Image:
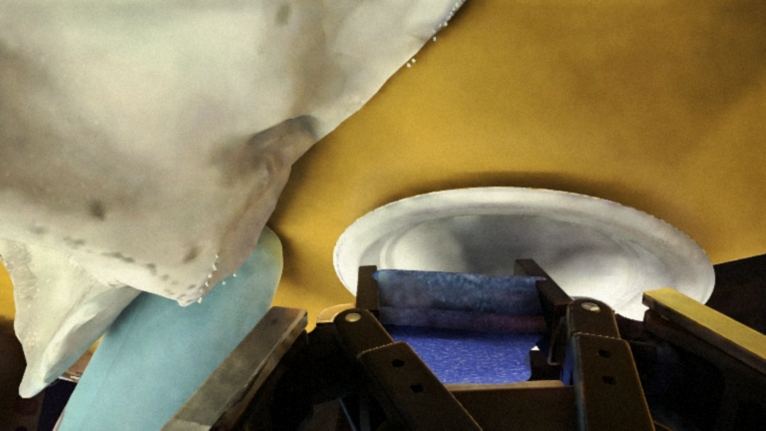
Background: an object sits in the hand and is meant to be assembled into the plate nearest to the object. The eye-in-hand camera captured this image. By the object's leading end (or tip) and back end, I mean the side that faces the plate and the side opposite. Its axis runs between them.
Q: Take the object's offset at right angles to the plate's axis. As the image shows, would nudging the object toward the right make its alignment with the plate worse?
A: No
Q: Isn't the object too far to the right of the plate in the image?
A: No
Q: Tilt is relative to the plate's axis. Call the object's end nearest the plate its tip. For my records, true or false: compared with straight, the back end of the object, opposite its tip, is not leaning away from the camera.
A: False
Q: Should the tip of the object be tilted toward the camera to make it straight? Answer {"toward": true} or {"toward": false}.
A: {"toward": false}
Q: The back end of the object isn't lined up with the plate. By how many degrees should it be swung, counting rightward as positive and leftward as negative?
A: -5.6°
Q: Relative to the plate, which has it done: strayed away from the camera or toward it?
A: toward
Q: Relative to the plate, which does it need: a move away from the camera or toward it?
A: away
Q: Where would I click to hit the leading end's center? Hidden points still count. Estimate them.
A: [454, 316]
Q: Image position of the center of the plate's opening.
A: [501, 297]
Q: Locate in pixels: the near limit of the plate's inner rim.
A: [515, 216]
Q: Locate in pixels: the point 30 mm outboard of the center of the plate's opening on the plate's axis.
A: [499, 356]
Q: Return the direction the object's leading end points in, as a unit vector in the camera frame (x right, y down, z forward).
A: [0.07, -0.86, 0.50]
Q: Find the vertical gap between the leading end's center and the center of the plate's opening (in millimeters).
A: 20.5 mm
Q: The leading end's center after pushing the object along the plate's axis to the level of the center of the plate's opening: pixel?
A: [458, 275]
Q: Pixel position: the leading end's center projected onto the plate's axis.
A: [500, 336]
